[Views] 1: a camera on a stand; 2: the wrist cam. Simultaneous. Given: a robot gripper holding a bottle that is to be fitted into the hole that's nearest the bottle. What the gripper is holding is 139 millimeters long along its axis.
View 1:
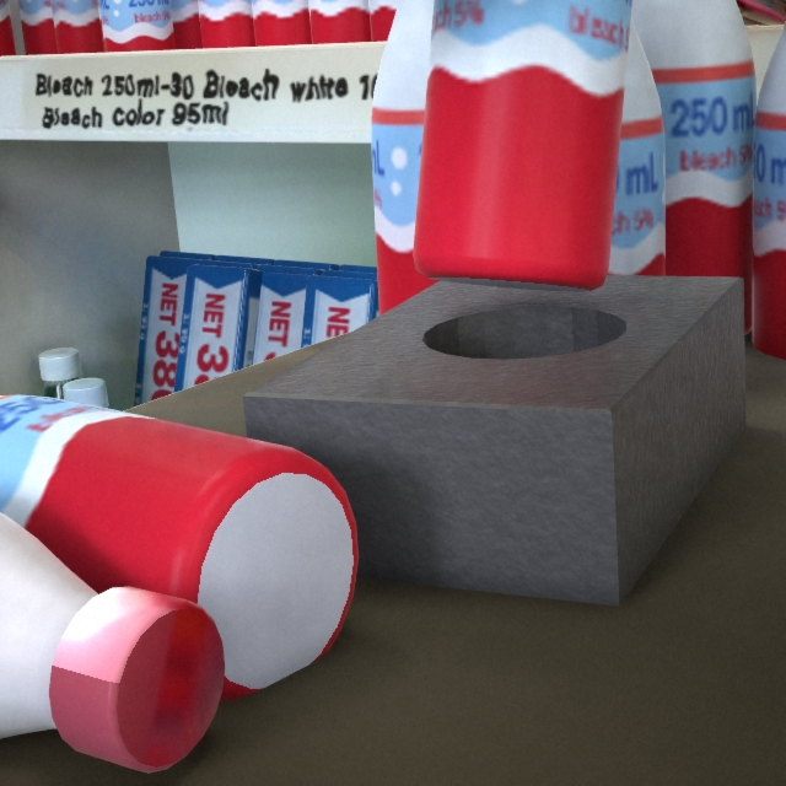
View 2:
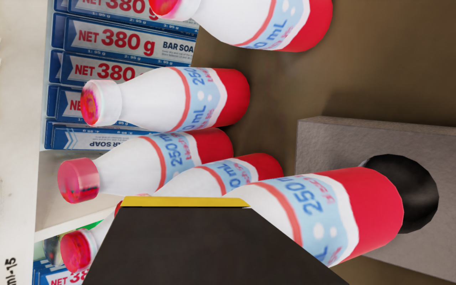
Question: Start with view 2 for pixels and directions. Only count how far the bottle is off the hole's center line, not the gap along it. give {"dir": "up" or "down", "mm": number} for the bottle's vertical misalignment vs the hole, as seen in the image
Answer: {"dir": "down", "mm": 6.6}
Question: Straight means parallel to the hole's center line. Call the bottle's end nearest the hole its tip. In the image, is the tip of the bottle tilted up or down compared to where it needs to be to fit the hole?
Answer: down
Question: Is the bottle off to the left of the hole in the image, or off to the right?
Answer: It's off to the left.
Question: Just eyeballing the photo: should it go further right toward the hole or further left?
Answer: It should go further right.
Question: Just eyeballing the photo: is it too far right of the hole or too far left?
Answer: It's too far left.
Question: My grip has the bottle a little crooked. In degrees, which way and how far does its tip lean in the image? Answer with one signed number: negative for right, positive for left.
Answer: -16.4°
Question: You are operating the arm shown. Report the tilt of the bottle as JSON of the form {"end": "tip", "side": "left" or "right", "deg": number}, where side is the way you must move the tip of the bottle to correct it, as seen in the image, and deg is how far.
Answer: {"end": "tip", "side": "left", "deg": 16.4}
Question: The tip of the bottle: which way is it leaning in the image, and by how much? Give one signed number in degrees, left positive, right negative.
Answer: -16.4°
